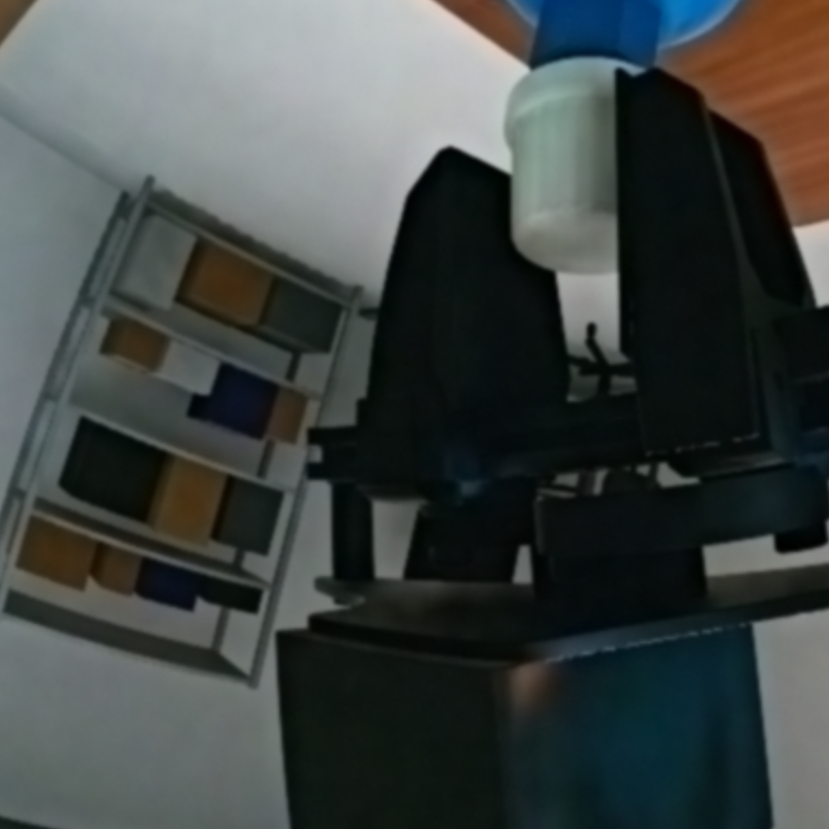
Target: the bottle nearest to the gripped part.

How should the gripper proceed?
Tilt the gripped part's tail end 7 degrees to the left and 6 degrees further from the camera, pivoting on its leading end. Then guide it straight on.
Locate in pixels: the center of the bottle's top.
(591, 84)
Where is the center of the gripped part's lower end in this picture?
(590, 108)
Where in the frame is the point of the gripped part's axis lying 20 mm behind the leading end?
(587, 223)
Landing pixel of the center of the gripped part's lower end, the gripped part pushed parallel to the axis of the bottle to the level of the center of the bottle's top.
(594, 85)
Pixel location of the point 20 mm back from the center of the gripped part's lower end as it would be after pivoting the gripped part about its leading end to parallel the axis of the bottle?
(569, 227)
